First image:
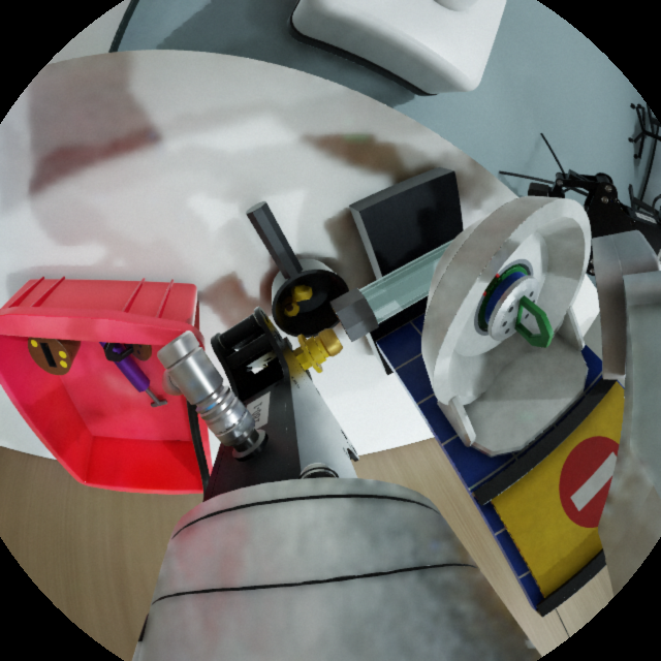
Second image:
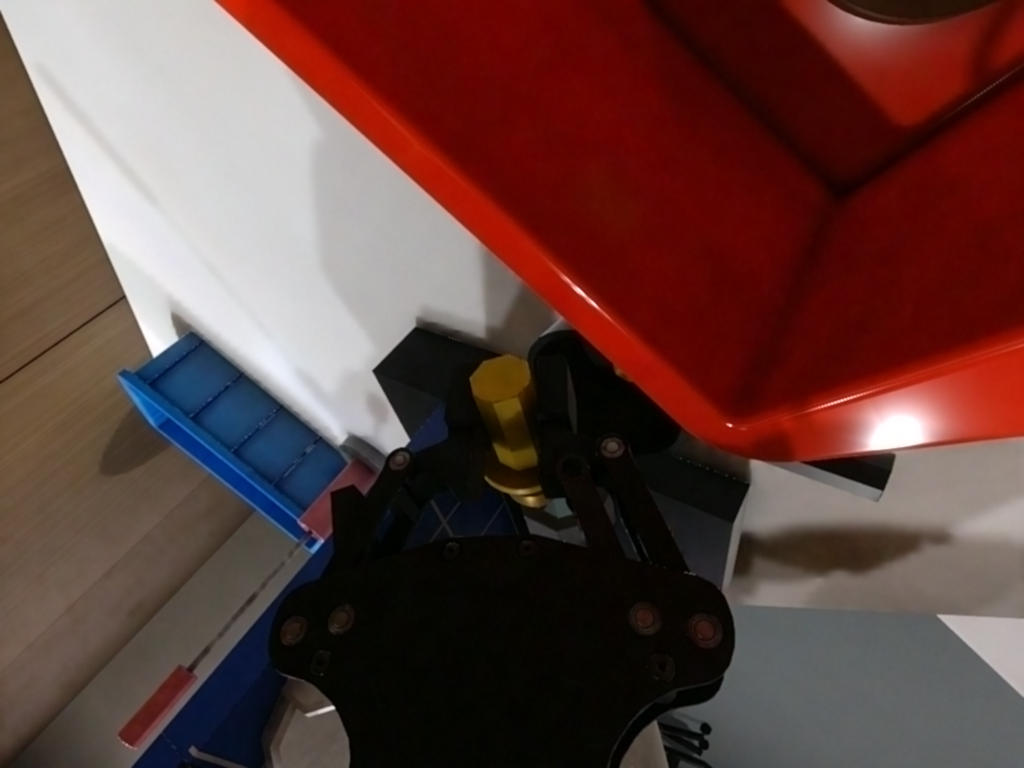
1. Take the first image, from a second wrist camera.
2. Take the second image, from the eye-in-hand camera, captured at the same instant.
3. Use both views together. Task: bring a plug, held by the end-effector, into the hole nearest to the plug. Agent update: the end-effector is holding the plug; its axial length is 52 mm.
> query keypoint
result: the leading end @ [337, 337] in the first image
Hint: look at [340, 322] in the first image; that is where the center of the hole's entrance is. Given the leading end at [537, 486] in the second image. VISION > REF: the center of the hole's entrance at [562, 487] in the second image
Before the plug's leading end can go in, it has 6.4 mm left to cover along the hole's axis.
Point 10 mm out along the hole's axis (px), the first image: [327, 330]
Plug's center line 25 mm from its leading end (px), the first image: [304, 357]
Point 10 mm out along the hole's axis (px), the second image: [558, 470]
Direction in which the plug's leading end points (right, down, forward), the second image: [0.21, 0.65, 0.73]
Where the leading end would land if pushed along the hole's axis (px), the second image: [540, 497]
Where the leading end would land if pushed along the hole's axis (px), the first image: [346, 333]

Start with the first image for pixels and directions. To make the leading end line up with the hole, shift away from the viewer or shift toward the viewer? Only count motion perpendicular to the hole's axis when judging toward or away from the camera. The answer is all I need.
Away

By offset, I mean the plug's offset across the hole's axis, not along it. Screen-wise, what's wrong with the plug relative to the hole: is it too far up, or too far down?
It's too far down on the screen.

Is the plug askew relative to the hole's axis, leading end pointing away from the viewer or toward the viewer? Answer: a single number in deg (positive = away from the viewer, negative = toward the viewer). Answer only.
1

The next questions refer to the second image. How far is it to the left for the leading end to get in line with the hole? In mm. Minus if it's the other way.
-7.7

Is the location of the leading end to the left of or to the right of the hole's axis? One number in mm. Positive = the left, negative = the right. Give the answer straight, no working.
7.7
